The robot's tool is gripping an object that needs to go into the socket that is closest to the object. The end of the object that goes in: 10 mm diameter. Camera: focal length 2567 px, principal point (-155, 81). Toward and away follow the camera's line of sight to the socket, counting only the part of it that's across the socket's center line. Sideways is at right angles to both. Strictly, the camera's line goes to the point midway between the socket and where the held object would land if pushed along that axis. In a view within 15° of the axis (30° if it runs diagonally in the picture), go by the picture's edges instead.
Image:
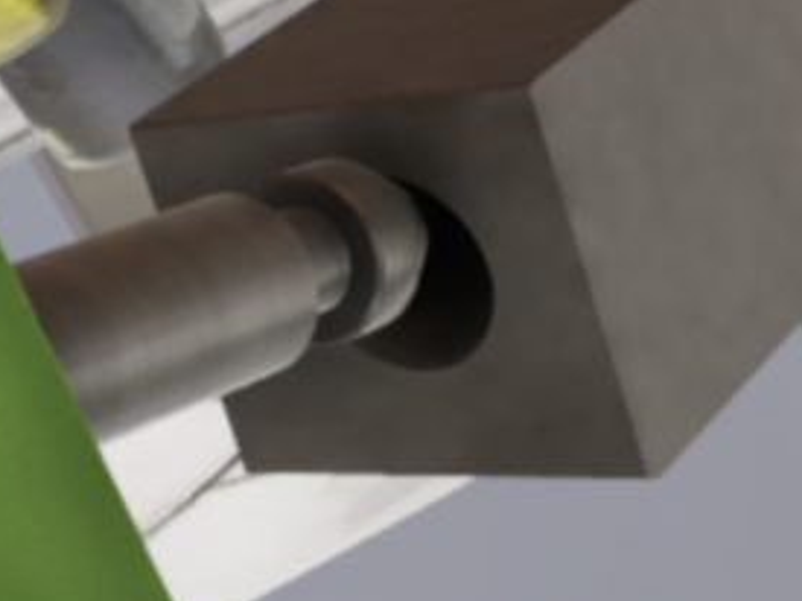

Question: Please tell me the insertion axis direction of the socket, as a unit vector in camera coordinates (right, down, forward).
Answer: [0.65, -0.37, 0.67]
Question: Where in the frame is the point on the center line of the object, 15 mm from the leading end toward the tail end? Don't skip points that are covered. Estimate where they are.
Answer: (227, 289)
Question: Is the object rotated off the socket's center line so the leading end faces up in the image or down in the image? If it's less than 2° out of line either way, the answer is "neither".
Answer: down
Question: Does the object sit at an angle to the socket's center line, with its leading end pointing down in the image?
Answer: yes
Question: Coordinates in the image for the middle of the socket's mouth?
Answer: (395, 273)
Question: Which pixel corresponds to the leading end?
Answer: (382, 230)
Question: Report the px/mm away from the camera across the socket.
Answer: 13.0
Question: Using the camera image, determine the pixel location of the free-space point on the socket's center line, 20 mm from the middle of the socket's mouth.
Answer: (207, 432)
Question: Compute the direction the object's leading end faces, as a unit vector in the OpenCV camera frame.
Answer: [0.70, -0.17, 0.70]
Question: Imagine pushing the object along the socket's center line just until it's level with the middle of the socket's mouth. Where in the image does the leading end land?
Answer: (397, 217)
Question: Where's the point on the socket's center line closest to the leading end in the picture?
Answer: (380, 286)
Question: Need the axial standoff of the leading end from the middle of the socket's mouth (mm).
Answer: 1.8
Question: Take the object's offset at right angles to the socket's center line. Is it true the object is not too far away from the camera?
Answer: Yes
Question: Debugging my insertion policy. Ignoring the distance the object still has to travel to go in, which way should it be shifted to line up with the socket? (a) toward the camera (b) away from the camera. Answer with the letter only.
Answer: b
